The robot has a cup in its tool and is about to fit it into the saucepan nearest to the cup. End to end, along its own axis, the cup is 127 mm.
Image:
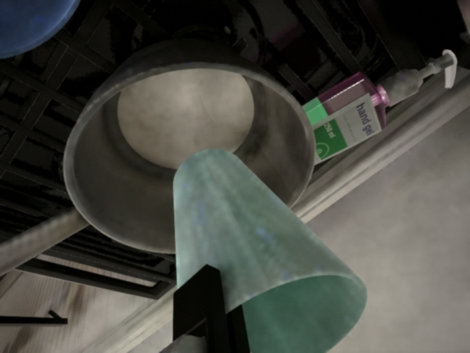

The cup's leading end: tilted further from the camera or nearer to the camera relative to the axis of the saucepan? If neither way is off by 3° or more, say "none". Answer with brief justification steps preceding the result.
Leading end at [209, 179]
50 mm back along its center line: [228, 222]
If it were straight, that would be at [219, 230]
The difference has a component of 5.2 px nearer to the camera
At about 0.96 px/mm, that's 5.2 / 0.96 = 5.4 mm
Its tail end leans asin(5.4 / 50) = 6° that way, so its leading end points further from the camera
Final answer: further
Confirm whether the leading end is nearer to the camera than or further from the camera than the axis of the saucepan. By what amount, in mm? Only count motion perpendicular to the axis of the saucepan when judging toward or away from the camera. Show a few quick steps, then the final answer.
Leading end at [209, 179], saucepan at [199, 183]
Gap along the axis ≈ 5.6 mm
Pushed straight in, it lands at [208, 174]
Its miss has a component of 7.1 px nearer to the camera
Scale that way ≈ 0.93 px/mm
Offset = 7.1 / 0.93 = 7.6 mm
Final answer: 7.6 mm nearer
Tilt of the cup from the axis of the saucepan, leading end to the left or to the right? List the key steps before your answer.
Leading end at [209, 179]
50 mm back along its center line: [228, 222]
If it were straight, that would be at [219, 230]
The difference has a component of 9.9 px to the right
At about 1.56 px/mm, that's 9.9 / 1.56 = 6.3 mm
Its tail end leans asin(6.3 / 50) = 7° that way, so its leading end points to the left
Final answer: left
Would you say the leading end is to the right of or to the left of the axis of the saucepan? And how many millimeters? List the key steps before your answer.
Leading end at [209, 179], saucepan at [199, 183]
Gap along the axis ≈ 5.6 mm
Pushed straight in, it lands at [208, 174]
Its miss has a component of 9.9 px to the right
Scale that way ≈ 1.28 px/mm
Offset = 9.9 / 1.28 = 7.7 mm
Final answer: 7.7 mm right
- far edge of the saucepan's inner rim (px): [213, 248]
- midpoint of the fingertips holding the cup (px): [204, 285]
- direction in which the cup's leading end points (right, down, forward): [-0.32, -0.55, 0.77]
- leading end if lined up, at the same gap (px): [200, 187]
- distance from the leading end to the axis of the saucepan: 10.9 mm
